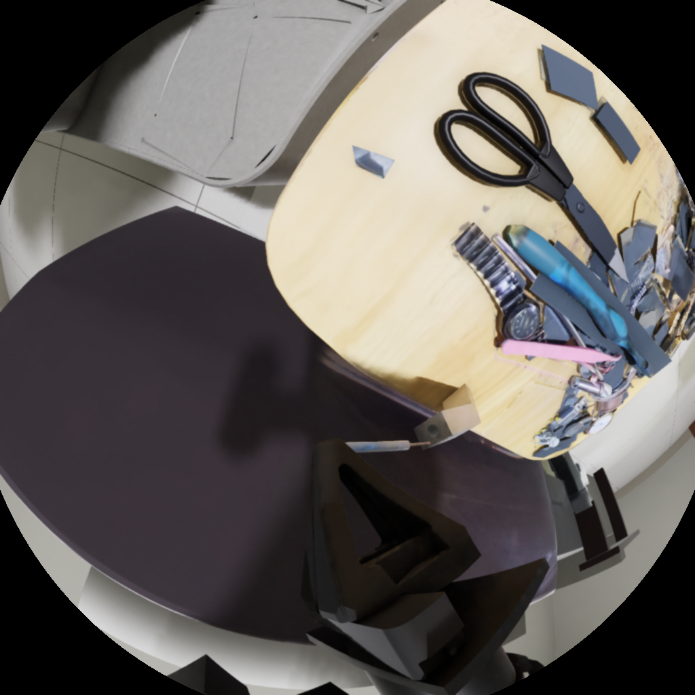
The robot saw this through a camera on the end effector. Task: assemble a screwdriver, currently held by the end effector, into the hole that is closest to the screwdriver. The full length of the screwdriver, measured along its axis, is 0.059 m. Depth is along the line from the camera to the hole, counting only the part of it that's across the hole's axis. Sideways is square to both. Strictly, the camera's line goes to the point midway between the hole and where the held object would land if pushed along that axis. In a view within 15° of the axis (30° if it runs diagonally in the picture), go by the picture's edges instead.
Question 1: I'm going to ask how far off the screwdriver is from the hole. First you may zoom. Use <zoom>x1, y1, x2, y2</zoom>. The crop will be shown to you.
<zoom>380, 390, 480, 490</zoom>
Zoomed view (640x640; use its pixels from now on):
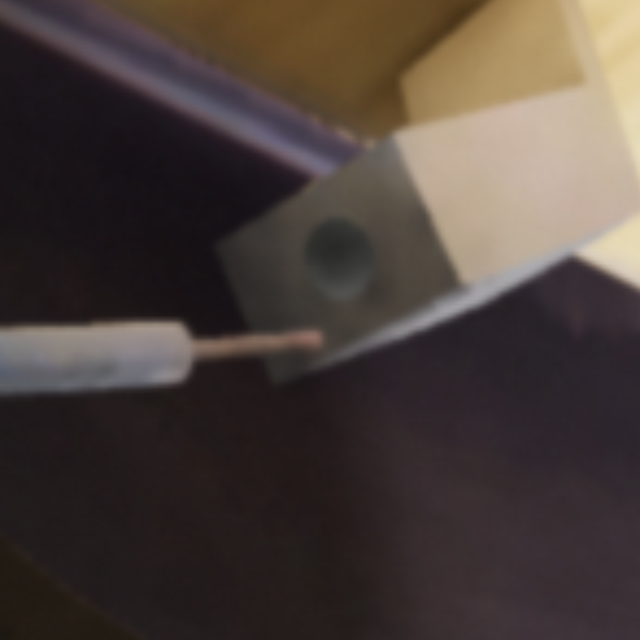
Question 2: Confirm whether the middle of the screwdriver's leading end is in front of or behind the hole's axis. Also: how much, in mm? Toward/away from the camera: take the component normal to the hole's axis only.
in front, 2 mm
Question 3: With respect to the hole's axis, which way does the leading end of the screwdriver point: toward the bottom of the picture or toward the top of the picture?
down
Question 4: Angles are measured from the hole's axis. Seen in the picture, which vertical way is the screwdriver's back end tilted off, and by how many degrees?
Up, 12°
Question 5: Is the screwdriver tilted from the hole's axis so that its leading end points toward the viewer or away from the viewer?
toward
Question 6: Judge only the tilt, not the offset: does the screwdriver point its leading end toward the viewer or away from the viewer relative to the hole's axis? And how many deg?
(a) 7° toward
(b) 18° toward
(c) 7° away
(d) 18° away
b
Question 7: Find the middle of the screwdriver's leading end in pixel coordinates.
[316, 340]
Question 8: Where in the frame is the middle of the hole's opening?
[338, 258]
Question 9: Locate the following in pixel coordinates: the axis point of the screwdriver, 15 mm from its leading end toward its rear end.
[171, 351]
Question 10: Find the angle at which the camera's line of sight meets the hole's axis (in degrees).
37°
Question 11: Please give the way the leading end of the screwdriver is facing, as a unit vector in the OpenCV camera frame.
[0.96, 0.10, 0.26]
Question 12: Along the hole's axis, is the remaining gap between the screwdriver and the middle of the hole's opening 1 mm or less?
no
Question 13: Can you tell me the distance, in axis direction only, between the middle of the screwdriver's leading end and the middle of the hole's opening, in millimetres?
10 mm
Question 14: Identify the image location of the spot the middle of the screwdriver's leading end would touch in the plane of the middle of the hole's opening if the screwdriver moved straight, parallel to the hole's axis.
[376, 318]
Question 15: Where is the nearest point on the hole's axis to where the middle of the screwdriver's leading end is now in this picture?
[277, 277]
